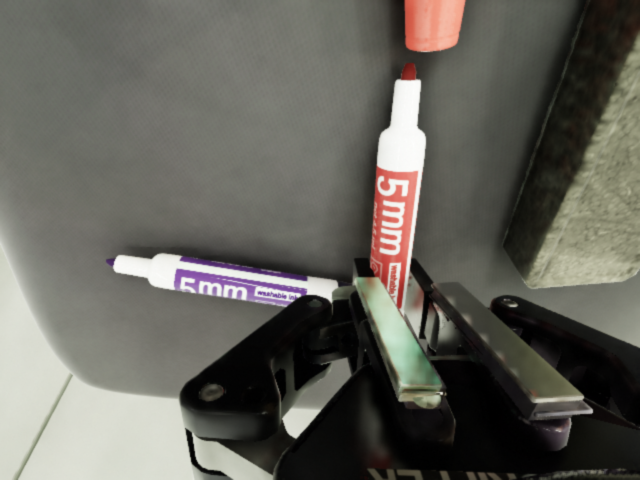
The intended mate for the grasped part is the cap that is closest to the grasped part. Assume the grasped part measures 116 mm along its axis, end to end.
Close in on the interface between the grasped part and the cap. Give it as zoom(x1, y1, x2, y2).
zoom(330, 10, 480, 160)
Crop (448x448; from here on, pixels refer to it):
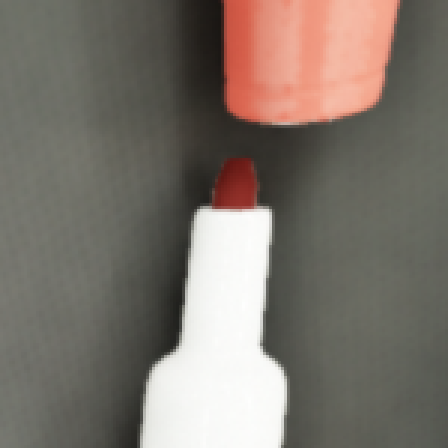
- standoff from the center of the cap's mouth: 0.63 cm
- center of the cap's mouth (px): [301, 103]
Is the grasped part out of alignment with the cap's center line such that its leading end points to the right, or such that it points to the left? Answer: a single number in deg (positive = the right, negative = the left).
3
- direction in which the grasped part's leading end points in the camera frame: [-0.01, -0.88, -0.48]
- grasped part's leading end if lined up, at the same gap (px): [296, 167]
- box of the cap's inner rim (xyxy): [235, 86, 370, 122]
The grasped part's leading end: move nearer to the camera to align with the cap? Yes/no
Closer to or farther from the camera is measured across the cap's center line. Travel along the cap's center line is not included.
yes
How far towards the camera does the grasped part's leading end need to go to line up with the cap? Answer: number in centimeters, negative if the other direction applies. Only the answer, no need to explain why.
0.42
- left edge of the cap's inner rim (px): [235, 108]
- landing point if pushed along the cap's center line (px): [241, 97]
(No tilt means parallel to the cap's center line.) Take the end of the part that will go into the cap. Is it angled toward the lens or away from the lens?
Away from the lens
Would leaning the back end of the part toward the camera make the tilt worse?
Yes
